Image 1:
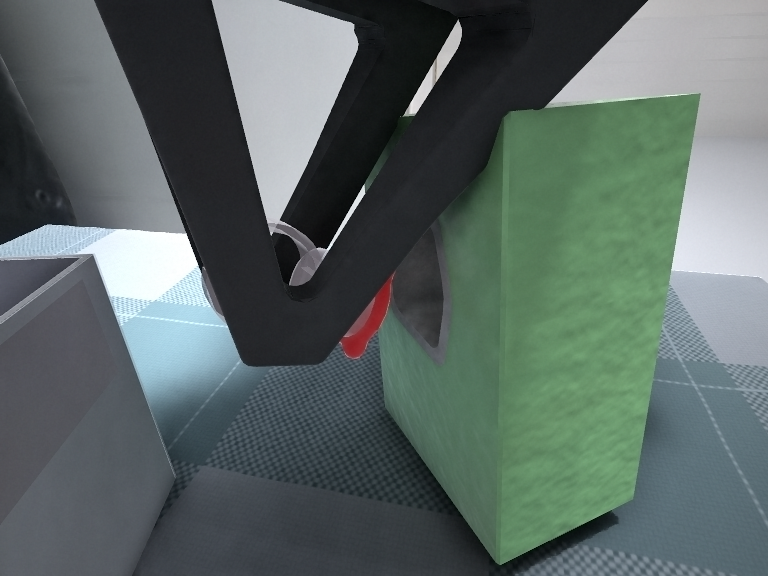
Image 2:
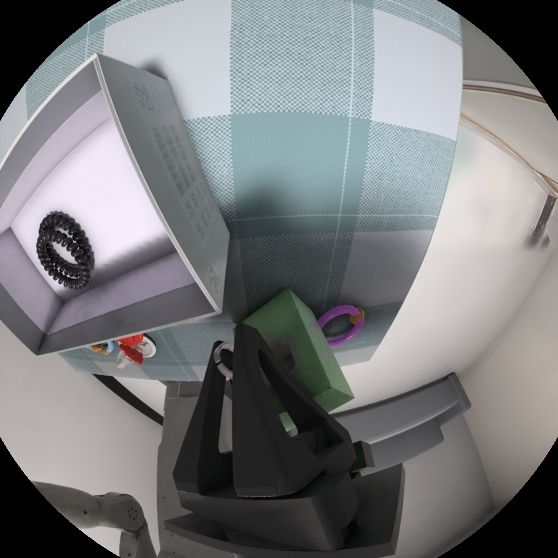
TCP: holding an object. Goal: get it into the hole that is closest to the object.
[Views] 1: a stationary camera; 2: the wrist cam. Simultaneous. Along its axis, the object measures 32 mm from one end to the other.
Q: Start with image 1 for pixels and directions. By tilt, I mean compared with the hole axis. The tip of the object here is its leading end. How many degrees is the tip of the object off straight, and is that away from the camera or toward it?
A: 22°, away from the camera

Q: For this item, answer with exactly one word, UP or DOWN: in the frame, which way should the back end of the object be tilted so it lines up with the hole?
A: DOWN

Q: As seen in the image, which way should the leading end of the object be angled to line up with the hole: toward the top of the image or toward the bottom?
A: top

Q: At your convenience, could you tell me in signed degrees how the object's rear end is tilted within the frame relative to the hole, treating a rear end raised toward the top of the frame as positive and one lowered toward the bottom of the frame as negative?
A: +21°

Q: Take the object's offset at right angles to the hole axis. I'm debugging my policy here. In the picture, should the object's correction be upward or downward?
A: Upward

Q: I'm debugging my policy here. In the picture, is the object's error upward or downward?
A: Downward

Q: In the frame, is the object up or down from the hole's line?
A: It's down from the line in the frame.
